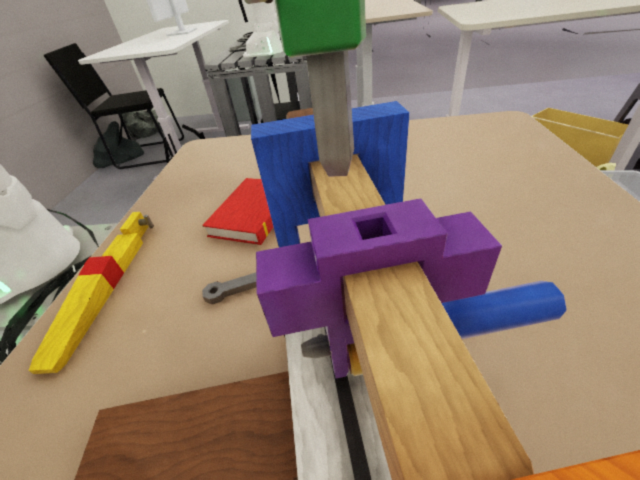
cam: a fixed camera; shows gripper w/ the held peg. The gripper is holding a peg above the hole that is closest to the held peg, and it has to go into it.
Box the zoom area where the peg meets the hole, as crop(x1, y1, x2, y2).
crop(250, 30, 480, 260)
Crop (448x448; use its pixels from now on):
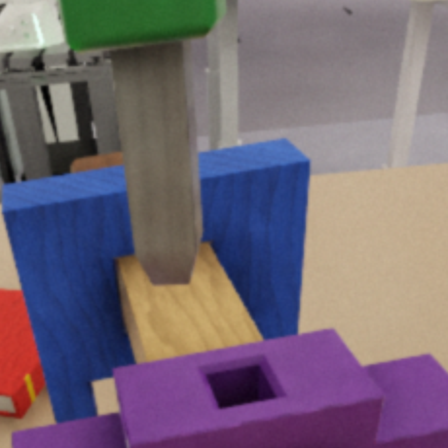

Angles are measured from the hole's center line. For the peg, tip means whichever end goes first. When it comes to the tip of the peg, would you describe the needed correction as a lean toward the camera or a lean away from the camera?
Away

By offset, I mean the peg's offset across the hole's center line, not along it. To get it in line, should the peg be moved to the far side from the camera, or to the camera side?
To the camera side, 2.7 mm.

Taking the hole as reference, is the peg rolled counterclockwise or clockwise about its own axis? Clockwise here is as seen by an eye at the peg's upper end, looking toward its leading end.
Clockwise

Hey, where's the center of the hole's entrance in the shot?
[240, 381]

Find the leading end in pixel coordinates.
[173, 278]

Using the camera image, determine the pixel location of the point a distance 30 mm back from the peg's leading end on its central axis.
[148, 19]

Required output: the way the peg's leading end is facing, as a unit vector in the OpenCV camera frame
[0.12, 0.83, 0.55]

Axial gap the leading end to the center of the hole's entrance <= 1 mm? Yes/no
No

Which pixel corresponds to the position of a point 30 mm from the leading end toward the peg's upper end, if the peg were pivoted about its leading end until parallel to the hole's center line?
[153, 23]

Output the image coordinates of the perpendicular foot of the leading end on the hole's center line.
[240, 284]
